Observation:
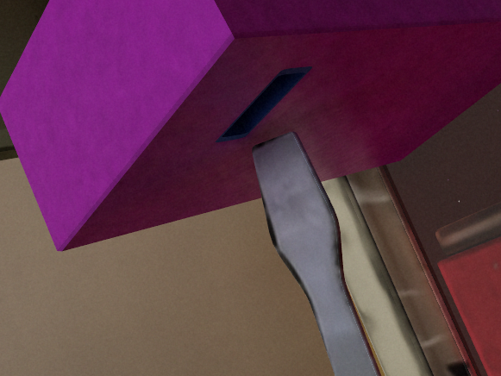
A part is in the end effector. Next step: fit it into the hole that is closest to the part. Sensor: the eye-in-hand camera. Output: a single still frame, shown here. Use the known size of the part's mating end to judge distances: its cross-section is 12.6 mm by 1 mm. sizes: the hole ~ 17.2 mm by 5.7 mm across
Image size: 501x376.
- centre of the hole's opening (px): (261, 106)
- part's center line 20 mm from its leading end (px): (313, 250)
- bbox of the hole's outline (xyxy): [220, 71, 306, 138]
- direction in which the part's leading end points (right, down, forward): [-0.34, -0.92, 0.22]
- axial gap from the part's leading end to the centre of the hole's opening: 1.8 mm
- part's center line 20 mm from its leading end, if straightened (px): (327, 243)
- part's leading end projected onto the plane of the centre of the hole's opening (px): (266, 127)

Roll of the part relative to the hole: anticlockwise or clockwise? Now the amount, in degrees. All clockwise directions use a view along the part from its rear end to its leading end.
7° clockwise

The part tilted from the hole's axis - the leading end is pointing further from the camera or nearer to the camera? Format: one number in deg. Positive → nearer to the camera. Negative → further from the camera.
4

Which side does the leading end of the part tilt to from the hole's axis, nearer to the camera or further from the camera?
nearer

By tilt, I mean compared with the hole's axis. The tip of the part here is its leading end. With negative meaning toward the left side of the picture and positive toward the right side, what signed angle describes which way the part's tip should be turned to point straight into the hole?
-8°

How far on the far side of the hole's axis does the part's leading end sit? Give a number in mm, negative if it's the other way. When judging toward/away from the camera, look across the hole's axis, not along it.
9.9
